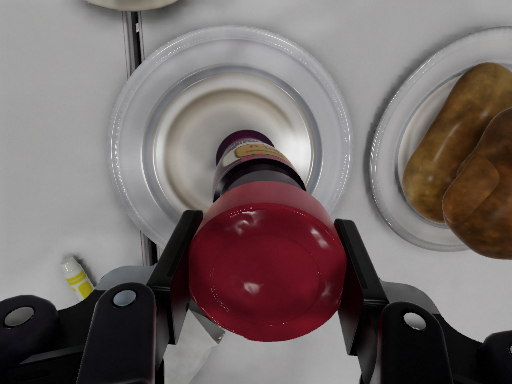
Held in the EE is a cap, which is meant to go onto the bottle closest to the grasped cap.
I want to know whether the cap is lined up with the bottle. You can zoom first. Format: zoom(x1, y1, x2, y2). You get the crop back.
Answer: zoom(160, 50, 400, 290)
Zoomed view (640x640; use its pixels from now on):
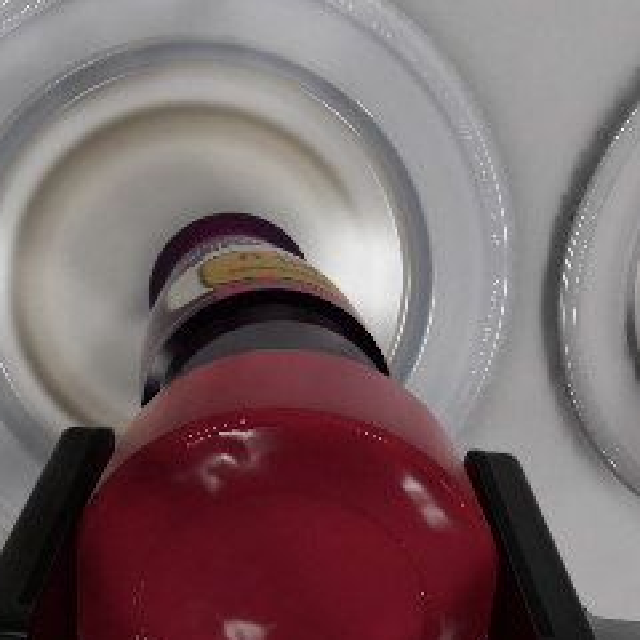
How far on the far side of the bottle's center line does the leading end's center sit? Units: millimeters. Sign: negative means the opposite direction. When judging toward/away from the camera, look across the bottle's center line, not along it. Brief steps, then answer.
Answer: Leading end at [285, 521], bottle at [277, 437]
Gap along the axis ≈ 32.3 mm
Pushed straight on, it lands at [259, 428]
Its miss has a component of 13.7 px to the near side
Scale that way ≈ 5.25 px/mm
Offset = 13.7 / 5.25 = 2.6 mm
Answer: -2.6
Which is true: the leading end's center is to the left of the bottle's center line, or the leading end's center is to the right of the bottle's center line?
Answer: left
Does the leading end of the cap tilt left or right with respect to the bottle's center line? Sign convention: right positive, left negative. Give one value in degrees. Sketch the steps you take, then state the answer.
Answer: Leading end at [285, 521]
20 mm back along its center line: [280, 613]
If it were straight, that would be at [309, 610]
The difference has a component of 28.7 px left
At about 8.91 px/mm, that's 28.7 / 8.91 = 3.2 mm
Its tail end leans asin(3.2 / 20) = 9° that way, so its leading end points right
Answer: 9
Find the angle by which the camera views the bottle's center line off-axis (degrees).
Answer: 25
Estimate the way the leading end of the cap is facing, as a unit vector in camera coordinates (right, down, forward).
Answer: [0.06, -0.35, 0.94]
